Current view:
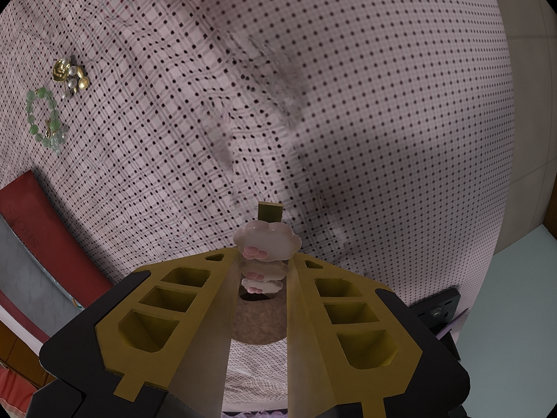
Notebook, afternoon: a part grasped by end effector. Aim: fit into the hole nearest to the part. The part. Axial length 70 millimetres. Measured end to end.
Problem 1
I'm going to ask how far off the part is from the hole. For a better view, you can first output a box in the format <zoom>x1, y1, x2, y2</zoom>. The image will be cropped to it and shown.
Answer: <zoom>210, 230, 310, 330</zoom>
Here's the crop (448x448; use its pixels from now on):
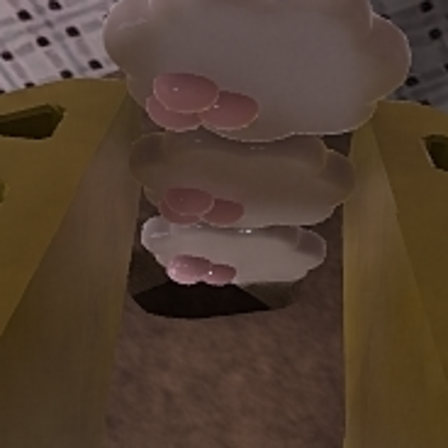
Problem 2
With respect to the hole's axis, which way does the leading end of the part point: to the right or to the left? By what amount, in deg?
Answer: Right, 1°
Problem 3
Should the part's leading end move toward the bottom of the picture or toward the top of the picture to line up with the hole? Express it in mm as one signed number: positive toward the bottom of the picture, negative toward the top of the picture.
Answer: 0
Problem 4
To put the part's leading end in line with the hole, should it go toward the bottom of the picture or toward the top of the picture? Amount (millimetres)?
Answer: 0 mm
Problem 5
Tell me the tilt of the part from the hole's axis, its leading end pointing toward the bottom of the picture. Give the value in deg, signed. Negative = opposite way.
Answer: 5
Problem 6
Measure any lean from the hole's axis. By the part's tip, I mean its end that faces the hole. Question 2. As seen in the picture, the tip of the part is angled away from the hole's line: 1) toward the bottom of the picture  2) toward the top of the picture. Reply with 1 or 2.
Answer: 1
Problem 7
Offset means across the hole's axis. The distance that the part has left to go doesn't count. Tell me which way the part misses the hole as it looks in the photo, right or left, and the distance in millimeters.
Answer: Right, 2 millimeters
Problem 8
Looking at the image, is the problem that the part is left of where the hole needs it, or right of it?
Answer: It's right of it.
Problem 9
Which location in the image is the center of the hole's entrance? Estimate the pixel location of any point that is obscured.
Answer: [209, 276]
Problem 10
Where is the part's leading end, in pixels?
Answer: [230, 273]
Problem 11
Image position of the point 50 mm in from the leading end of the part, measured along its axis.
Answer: [253, 94]
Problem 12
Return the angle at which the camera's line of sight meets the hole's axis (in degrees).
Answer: 10°
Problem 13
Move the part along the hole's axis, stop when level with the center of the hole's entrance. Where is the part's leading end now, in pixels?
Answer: [229, 278]
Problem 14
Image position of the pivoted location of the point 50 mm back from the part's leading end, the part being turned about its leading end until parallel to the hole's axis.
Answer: [264, 149]
